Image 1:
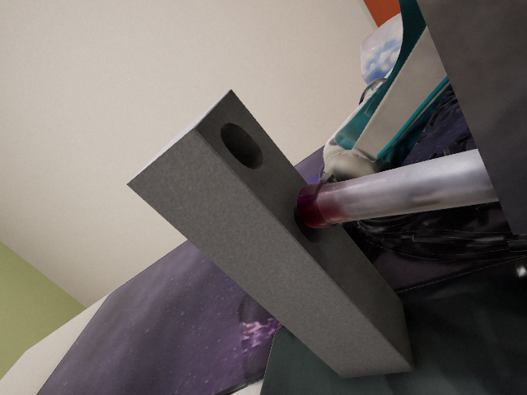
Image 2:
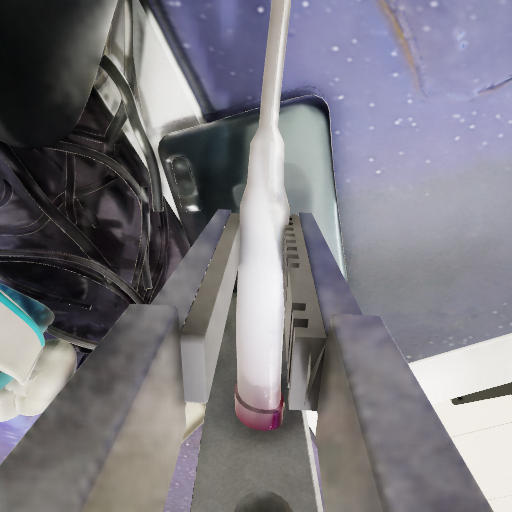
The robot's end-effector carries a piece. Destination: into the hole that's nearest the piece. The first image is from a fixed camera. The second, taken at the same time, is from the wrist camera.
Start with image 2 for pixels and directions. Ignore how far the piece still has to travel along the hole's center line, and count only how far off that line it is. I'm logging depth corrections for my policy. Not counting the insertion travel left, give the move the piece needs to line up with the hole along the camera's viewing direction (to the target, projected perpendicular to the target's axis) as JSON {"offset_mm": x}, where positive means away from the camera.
{"offset_mm": 5.3}

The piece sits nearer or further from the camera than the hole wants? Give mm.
Nearer, 5.3 mm.

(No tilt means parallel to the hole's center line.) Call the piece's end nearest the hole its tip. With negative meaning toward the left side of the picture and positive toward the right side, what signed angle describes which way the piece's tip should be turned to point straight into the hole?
+16°

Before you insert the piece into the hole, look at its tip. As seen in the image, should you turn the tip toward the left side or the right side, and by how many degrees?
The right side, 16 degrees

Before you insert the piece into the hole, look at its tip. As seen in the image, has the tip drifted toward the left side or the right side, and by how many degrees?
The left side, 16 degrees

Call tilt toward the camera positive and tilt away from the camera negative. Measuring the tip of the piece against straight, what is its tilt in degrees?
+4°

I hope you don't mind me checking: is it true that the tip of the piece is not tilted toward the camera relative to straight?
No
